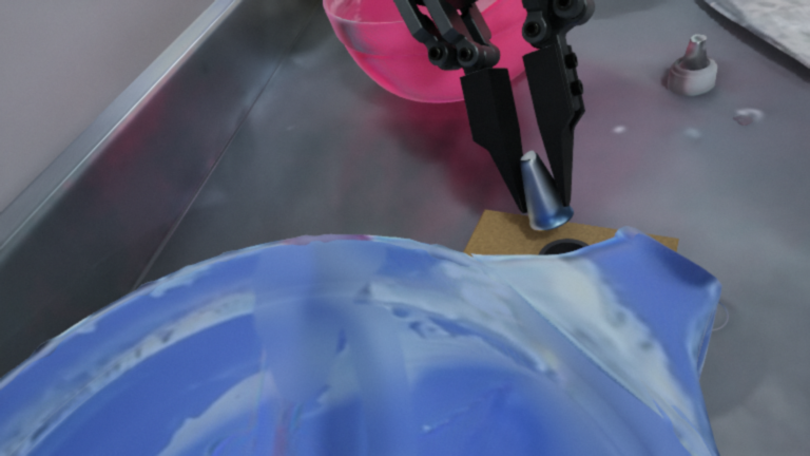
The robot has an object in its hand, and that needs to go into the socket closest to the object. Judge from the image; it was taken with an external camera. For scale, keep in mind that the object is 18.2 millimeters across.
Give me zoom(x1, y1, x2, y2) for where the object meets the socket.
zoom(430, 120, 650, 340)
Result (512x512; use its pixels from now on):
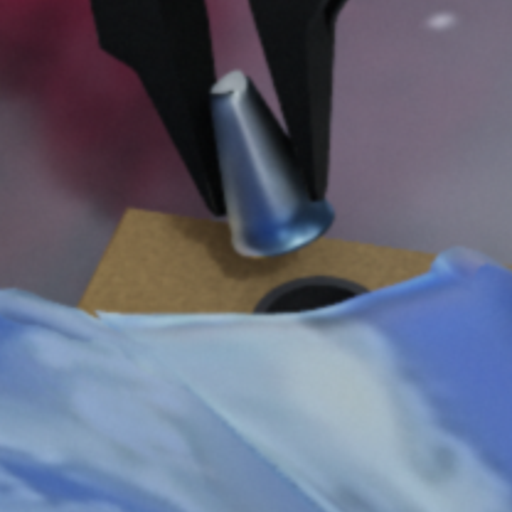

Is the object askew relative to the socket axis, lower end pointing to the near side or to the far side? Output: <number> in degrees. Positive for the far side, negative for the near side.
-16

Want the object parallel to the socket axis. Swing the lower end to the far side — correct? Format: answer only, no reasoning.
Yes

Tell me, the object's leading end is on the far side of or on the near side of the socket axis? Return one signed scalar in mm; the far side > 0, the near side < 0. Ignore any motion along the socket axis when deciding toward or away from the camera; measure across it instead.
12.3

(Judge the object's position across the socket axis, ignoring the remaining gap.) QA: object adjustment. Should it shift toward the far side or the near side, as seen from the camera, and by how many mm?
Near side, 12.3 mm

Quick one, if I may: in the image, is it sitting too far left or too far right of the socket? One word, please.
left

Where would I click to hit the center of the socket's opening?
[319, 325]

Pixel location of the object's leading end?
[283, 228]

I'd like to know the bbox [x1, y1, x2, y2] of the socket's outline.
[261, 284, 378, 369]

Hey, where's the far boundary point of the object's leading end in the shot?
[285, 203]

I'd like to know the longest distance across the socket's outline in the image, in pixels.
117 px

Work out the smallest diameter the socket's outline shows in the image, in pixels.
85 px

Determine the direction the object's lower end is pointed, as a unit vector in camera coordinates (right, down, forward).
[0.42, 0.82, 0.38]

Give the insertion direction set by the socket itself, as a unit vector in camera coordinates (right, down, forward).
[0.25, 0.69, 0.68]

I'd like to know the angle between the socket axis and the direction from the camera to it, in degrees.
40 degrees

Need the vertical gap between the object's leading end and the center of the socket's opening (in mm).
12.3 mm

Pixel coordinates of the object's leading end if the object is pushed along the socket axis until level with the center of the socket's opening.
[286, 275]

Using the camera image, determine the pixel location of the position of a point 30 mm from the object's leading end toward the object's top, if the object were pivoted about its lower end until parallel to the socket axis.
[273, 95]
